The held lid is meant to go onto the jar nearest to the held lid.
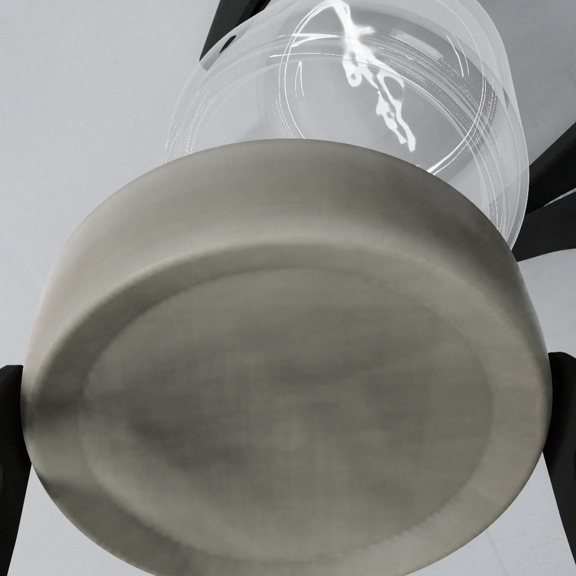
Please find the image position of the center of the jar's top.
(319, 224)
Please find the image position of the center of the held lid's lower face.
(284, 357)
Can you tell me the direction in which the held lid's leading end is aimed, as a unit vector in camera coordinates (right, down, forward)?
[-0.02, -0.51, 0.86]
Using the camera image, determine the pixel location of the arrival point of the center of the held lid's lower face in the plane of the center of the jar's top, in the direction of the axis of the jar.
(319, 270)
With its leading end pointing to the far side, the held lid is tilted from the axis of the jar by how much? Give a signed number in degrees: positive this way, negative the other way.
0
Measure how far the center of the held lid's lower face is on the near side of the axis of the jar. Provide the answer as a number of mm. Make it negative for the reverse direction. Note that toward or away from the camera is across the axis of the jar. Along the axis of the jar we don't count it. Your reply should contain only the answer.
-10
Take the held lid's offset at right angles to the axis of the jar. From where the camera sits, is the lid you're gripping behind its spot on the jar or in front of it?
Behind
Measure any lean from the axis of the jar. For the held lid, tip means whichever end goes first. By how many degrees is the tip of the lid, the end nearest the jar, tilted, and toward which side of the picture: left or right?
16° to the left
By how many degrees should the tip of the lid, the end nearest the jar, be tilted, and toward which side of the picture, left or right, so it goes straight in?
16° to the right
